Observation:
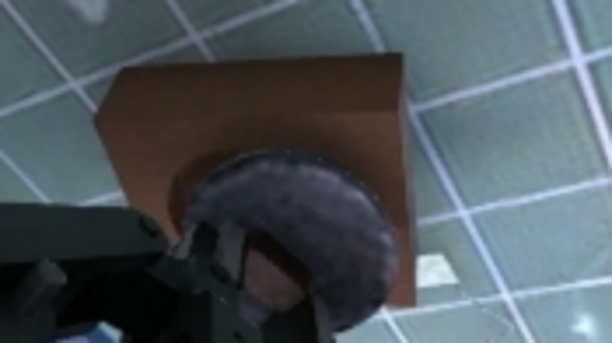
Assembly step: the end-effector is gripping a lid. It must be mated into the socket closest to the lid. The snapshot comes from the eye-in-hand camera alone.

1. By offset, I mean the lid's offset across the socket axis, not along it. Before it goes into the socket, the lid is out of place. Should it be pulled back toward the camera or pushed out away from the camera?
Pushed out
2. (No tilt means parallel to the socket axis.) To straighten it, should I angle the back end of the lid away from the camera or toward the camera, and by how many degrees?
Away from the camera, 12 degrees
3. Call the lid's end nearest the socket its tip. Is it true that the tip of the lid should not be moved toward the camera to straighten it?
No
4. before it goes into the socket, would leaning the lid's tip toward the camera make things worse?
no
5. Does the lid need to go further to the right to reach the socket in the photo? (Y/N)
N
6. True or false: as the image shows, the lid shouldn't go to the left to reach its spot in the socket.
False
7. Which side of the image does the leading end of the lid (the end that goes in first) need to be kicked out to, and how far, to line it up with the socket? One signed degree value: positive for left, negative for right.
6°
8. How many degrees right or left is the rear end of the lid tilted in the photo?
6° left.
